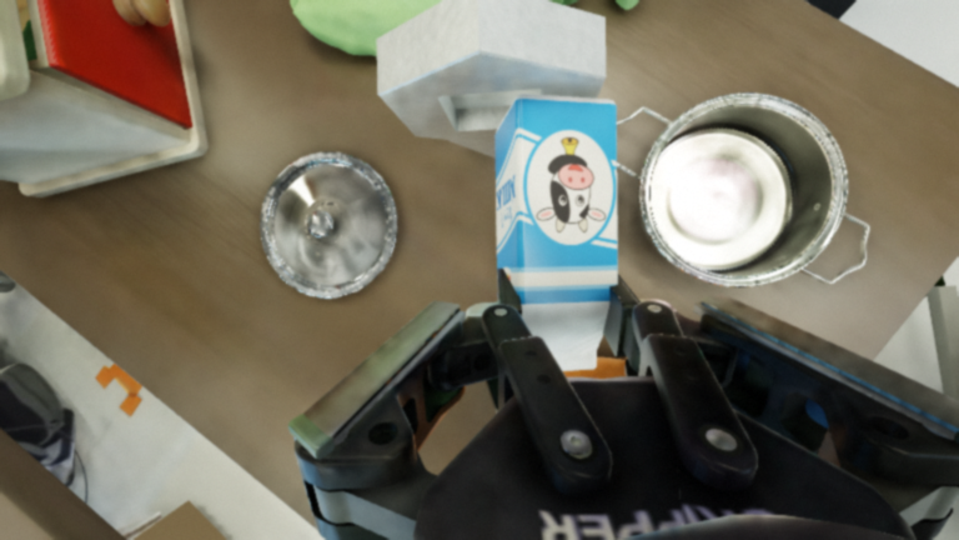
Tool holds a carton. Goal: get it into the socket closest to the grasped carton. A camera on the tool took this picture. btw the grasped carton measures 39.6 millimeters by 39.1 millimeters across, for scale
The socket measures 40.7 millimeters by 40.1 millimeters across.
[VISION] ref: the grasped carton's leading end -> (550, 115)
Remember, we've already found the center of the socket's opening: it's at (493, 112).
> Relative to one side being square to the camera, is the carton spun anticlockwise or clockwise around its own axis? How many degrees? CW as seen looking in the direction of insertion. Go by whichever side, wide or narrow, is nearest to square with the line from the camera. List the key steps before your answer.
Across its leading end, its midline runs from (504, 112) to (594, 117)
Square to the camera, that would run from (504, 118) to (598, 111)
So it's rolled about 20° clockwise
Answer: Clockwise, 20°

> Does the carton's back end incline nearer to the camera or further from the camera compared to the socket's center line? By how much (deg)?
Nearer, 1°

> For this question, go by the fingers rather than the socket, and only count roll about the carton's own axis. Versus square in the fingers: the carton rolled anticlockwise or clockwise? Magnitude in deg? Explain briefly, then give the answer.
Across its leading end, its midline runs from (504, 112) to (594, 117)
Square in the fingers, that would run from (503, 115) to (597, 114)
So it's rolled about 11° clockwise
Answer: Clockwise, 11°

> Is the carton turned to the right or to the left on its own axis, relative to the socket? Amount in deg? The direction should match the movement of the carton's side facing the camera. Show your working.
Across its leading end, its midline runs from (504, 112) to (594, 117)
Matched to the socket, that would run from (503, 117) to (598, 112)
So it's rolled about 17° to the right
Answer: Right, 17°

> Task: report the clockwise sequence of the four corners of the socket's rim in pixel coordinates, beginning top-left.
(435, 96), (543, 88), (540, 126), (455, 131)

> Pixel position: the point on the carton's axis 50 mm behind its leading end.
(551, 235)

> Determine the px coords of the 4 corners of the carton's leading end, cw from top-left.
(516, 91), (617, 97), (575, 133), (495, 129)

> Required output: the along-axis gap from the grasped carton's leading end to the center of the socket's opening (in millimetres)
2.8 mm

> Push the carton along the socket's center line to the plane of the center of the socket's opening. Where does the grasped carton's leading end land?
(550, 108)

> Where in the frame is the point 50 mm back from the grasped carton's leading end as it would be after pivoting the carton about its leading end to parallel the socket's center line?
(551, 235)
